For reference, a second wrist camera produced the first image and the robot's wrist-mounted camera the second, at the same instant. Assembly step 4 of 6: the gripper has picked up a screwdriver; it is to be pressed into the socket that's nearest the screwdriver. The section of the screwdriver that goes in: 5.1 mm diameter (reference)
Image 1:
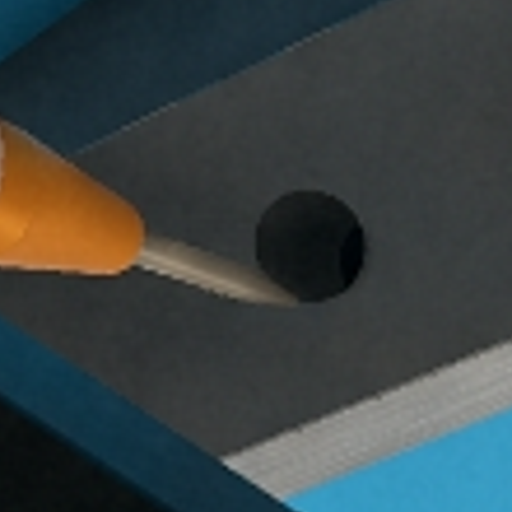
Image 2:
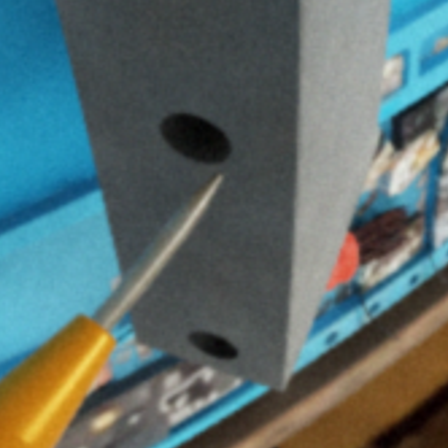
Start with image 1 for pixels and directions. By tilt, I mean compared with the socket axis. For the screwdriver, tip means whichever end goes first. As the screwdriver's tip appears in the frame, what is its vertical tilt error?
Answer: Tip tilted down
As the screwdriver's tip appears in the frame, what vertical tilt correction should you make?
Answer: Tip tilted up
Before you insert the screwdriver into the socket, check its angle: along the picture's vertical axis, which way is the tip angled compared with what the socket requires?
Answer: Down
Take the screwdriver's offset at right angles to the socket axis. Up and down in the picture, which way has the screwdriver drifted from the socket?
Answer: Down
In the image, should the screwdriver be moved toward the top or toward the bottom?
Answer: Top
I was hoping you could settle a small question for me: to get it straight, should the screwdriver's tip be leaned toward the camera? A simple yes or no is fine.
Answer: No
